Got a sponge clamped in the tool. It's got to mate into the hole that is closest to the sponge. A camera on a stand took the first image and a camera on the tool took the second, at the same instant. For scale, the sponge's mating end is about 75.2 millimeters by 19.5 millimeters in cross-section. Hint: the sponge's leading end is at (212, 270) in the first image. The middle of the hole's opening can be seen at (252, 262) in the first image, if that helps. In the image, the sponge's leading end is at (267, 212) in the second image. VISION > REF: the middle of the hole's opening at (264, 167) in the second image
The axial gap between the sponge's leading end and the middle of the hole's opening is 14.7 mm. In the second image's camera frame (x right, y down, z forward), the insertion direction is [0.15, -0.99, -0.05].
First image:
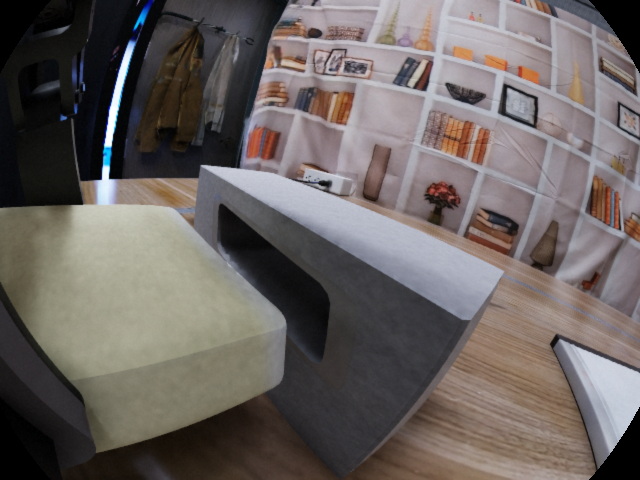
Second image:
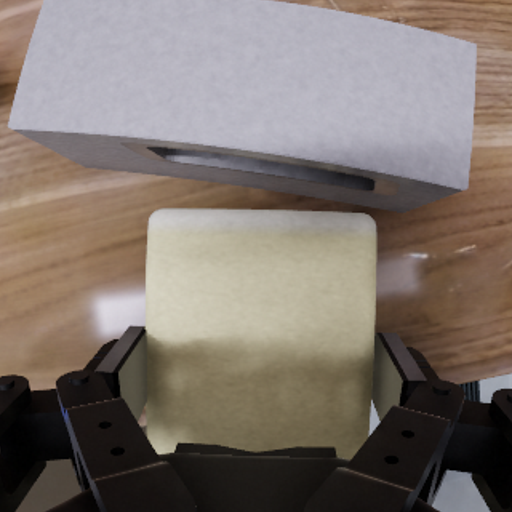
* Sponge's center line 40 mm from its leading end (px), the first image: (72, 281)
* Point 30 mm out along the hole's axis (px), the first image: (159, 270)
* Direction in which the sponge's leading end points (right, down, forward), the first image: [0.64, -0.02, 0.77]
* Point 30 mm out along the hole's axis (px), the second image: (250, 257)
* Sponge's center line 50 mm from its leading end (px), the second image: (263, 366)
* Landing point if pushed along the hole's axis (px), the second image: (273, 168)
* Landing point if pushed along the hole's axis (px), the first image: (256, 265)
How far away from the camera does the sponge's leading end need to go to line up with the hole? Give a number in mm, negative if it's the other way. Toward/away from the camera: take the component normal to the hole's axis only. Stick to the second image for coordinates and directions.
0.6
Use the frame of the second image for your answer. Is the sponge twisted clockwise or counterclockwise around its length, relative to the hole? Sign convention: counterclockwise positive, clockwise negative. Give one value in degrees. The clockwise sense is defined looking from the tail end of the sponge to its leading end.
0
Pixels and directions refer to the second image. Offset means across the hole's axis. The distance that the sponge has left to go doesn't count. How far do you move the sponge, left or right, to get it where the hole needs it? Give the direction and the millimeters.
3.1 mm left
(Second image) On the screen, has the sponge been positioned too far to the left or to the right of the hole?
It has been positioned too far to the right.
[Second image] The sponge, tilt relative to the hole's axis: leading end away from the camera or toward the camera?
Away
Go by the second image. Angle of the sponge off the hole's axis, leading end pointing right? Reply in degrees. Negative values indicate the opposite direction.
-7
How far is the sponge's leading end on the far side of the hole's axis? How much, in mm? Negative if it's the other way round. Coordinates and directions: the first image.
-3.0
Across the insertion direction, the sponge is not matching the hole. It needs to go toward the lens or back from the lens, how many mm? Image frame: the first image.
Back from the lens, 3.0 mm.
